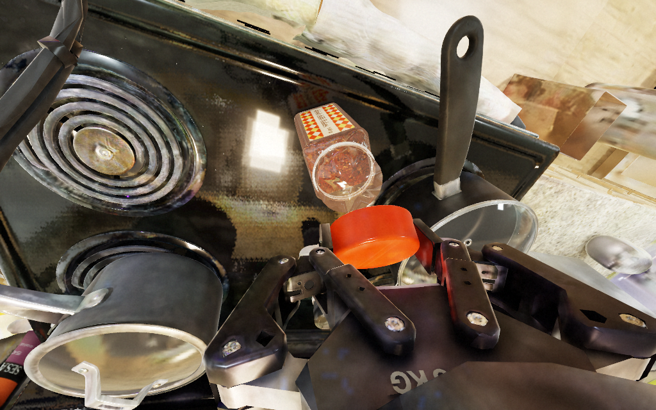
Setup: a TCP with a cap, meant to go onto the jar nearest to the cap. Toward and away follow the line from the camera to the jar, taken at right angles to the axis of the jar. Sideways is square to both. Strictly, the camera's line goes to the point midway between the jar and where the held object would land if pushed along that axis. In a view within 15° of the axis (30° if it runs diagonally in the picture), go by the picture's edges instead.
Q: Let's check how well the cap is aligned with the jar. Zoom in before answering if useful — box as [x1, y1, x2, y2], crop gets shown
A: [280, 130, 440, 290]
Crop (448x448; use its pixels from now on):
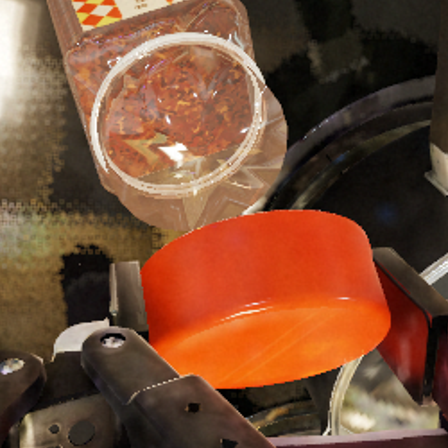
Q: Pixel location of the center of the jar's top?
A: (199, 156)
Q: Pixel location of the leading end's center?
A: (250, 268)
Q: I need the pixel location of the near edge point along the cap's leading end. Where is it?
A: (210, 220)
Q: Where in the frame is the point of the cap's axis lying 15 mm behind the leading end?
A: (263, 325)
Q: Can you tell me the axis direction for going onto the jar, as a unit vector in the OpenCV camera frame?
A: [-0.19, -0.55, 0.81]
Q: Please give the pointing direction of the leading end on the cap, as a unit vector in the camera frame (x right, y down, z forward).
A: [-0.10, -0.84, 0.53]
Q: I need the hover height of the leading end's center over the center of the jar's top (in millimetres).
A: 32.4
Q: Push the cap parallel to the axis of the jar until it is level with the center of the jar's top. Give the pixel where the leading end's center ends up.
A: (213, 198)
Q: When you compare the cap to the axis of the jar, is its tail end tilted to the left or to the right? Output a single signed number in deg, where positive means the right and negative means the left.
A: -14.2
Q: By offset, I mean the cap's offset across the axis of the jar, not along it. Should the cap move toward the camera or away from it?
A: toward
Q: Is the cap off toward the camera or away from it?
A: away
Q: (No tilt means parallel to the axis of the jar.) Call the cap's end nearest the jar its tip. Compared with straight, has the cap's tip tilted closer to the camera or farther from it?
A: Closer to the camera.
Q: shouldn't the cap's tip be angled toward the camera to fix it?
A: no
